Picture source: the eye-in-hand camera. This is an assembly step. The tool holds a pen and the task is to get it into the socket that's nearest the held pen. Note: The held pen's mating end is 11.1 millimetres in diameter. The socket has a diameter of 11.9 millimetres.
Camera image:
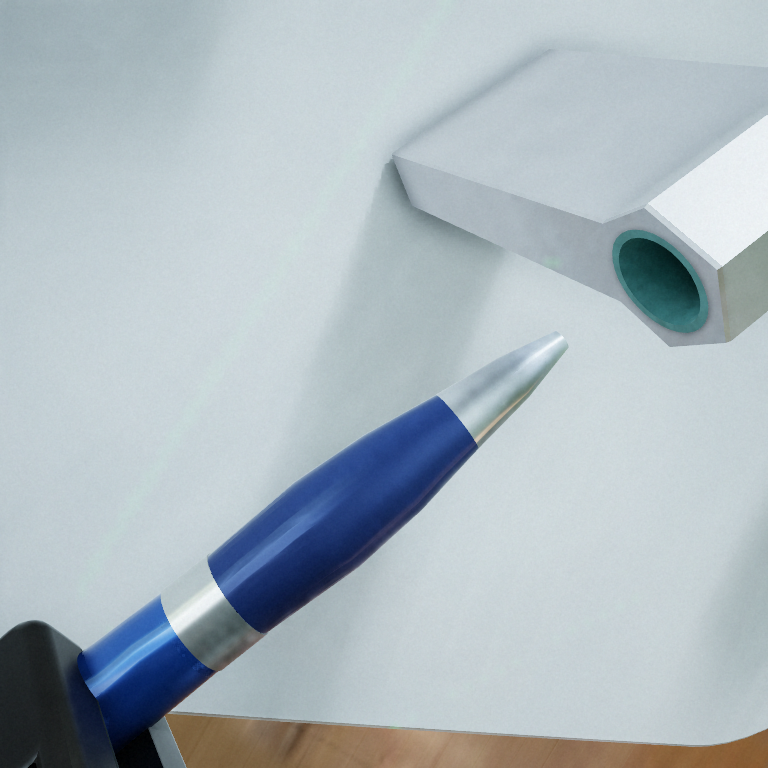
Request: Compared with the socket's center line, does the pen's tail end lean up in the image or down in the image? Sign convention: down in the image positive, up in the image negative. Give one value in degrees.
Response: 1
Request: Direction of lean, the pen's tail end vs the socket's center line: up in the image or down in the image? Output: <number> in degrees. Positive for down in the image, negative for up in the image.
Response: 1
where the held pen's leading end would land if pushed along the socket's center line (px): (649,272)
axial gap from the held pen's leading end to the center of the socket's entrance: 13.7 mm
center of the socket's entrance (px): (657,282)
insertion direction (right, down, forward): [0.79, -0.58, 0.20]
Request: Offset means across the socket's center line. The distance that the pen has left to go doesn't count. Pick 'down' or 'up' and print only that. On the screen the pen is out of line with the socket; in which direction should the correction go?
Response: down
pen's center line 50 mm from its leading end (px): (202,622)
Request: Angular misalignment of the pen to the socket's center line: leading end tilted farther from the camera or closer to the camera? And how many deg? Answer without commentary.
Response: closer, 8°
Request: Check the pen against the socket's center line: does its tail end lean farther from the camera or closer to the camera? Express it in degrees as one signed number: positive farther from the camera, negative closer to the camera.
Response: 8
